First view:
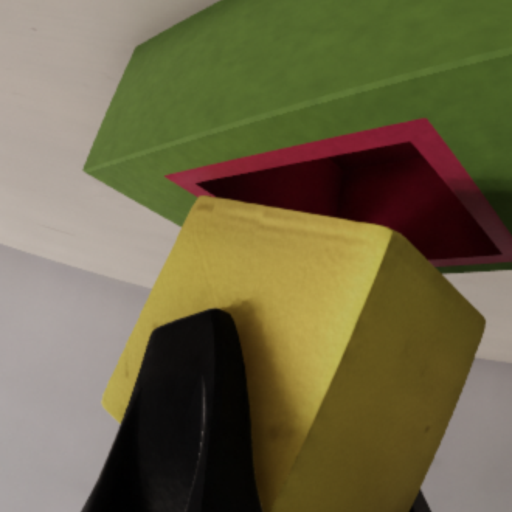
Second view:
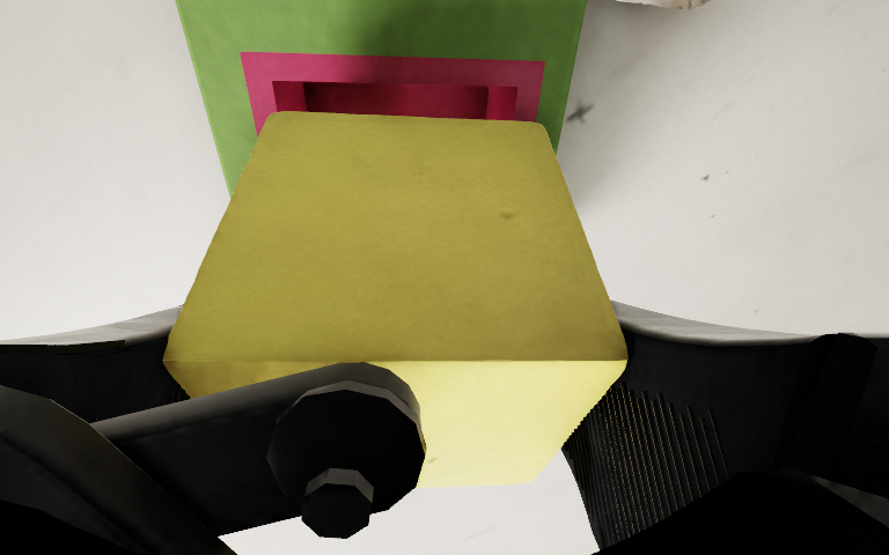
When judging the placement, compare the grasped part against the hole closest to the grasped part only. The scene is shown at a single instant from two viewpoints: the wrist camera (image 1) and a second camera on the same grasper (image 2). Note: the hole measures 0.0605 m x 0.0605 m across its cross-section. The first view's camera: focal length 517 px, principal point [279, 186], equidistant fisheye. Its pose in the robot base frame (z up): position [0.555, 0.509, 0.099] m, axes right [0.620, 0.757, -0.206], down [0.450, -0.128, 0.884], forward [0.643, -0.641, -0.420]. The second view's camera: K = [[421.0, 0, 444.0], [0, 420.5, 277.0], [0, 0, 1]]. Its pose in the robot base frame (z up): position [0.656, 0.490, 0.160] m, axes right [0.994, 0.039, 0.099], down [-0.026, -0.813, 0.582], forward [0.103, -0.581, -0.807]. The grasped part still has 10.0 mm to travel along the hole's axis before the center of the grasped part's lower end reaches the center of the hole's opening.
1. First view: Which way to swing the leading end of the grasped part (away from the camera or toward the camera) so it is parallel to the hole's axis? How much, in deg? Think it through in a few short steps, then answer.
If it were straight, the grasped part would be seen about 72° from end-on
It's seen about 78° from end-on
Its rear end leans 78 - 72 = 6° away from the camera, so its leading end points toward the camera
Final answer: away, 6 degrees

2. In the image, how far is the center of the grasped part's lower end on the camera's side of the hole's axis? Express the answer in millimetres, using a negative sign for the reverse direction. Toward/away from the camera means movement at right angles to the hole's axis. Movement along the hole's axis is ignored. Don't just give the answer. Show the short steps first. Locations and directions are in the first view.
The first view: leading end at [348, 260], hole at [356, 221]
The second view: leading end at [409, 219], hole at [400, 197]
Let g be the gap along the axis, d the offset away from the first view's camera, and s the offset to the right in the first view
s ≈ -0.3 mm
In the first view it looks 10.3 mm out along the axis: 0.92 g + 0.39 d = 10.3
In the second view it looks 2.1 mm across the axis (right is positive): 0.81 d + 0.58 s = 2.1
Solving: g = 10.0 mm, d = 2.8 mm
Final answer: -2.8

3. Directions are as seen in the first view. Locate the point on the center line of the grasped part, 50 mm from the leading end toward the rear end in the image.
[269, 441]

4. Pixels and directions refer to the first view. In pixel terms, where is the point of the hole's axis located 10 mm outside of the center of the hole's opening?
[350, 257]

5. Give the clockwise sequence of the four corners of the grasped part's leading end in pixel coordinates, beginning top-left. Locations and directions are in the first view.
[198, 193], [394, 226], [488, 320], [324, 278]

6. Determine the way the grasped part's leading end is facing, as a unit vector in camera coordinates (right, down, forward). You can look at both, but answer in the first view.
[0.40, -0.87, 0.28]

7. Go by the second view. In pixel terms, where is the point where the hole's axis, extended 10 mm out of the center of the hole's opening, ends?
[401, 213]

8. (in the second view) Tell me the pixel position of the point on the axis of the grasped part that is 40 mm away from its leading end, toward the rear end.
[407, 346]

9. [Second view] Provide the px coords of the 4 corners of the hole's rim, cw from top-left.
[270, 80], [518, 86], [493, 279], [308, 284]

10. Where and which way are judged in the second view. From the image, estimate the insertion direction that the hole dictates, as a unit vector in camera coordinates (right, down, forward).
[-0.10, -0.58, 0.81]

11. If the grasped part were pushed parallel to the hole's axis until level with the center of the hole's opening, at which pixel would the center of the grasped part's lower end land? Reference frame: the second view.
[407, 203]

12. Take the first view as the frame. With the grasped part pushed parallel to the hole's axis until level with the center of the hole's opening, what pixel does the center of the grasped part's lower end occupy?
[354, 225]

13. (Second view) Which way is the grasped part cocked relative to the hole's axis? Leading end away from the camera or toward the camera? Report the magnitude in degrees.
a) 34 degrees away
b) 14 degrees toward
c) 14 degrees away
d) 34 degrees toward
b

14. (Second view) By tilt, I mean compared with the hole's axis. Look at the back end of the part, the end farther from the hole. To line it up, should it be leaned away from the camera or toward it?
Toward it
